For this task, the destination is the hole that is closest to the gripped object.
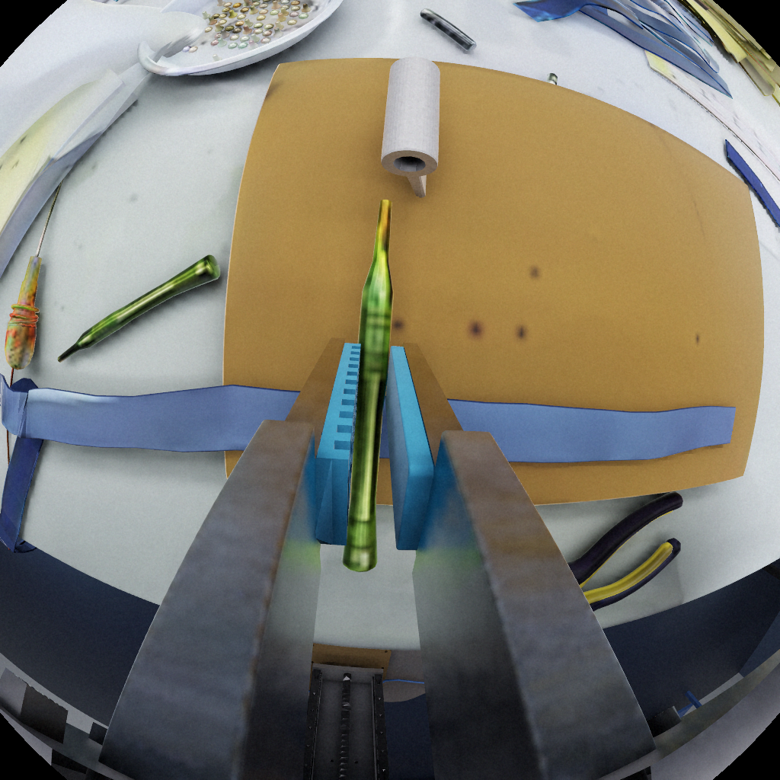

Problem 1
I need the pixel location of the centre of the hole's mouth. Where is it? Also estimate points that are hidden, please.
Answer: [409, 164]

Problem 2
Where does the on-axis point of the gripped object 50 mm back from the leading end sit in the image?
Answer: [370, 390]

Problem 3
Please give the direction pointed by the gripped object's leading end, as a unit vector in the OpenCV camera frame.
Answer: [0.08, -0.99, -0.11]

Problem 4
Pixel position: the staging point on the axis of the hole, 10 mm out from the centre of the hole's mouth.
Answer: [407, 195]

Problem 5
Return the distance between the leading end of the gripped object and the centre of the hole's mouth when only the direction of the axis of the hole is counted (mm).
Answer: 13 mm

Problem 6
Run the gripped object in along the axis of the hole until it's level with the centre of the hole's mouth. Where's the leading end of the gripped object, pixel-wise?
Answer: [389, 162]

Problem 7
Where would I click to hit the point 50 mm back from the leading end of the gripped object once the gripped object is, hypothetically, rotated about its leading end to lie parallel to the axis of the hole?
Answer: [372, 390]

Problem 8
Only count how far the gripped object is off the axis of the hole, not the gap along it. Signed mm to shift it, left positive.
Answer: -6 mm

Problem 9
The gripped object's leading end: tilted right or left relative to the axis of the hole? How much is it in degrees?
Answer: Right, 1°

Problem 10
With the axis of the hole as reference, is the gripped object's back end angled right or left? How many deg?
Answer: Left, 1°

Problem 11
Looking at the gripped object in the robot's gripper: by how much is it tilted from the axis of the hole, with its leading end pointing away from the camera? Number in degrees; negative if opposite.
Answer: 1

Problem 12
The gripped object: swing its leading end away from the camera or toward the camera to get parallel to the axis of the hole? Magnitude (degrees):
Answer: Toward, 1°

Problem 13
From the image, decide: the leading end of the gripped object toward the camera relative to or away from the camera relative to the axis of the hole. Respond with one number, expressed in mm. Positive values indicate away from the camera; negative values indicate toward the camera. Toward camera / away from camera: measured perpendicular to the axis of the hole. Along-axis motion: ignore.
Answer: -1

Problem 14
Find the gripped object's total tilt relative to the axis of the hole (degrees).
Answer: 1°
